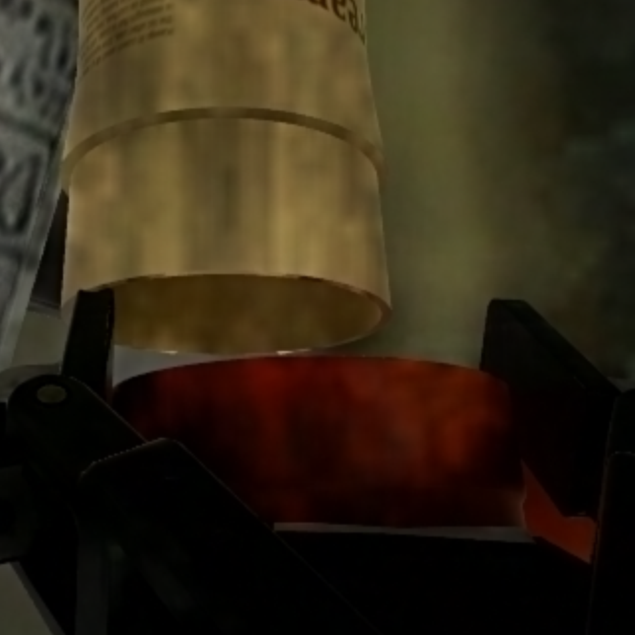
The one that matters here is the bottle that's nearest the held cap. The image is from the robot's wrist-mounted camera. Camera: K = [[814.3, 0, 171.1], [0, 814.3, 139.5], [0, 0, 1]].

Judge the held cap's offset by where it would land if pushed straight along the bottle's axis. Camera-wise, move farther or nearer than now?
Farther

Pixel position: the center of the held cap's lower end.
(302, 396)

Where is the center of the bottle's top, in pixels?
(222, 321)

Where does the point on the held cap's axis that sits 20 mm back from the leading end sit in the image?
(308, 511)

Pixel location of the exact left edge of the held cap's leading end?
(108, 397)

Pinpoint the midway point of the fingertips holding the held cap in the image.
(293, 321)

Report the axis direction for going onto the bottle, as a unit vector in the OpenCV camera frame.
[0.01, -0.89, 0.45]

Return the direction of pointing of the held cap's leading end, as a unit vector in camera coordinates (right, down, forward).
[0.01, -0.89, 0.45]

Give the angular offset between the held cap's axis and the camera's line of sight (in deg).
80.7 deg

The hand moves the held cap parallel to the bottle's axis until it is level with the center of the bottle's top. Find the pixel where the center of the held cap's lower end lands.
(297, 312)
